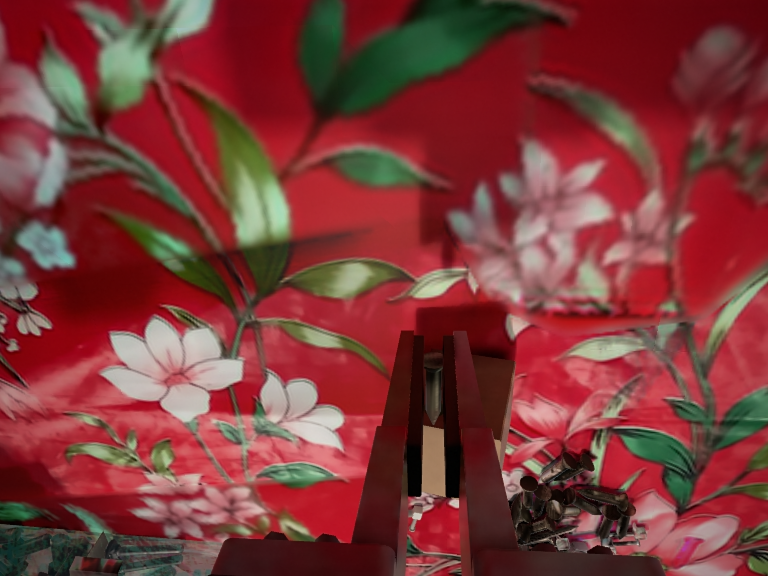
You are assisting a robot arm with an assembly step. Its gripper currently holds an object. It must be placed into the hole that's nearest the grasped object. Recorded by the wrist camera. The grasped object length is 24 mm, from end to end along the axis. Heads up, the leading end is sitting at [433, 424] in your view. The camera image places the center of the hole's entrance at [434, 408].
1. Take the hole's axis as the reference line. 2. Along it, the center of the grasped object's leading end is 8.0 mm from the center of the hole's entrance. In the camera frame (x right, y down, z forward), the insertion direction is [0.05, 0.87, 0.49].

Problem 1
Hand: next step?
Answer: Move the object 15.9 mm away from the camera. Then guide it straight in.
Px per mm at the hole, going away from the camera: 2.0
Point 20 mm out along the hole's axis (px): [434, 361]
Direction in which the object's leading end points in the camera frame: [0.04, 0.88, 0.47]
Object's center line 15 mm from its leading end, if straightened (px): [433, 386]
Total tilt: 1°
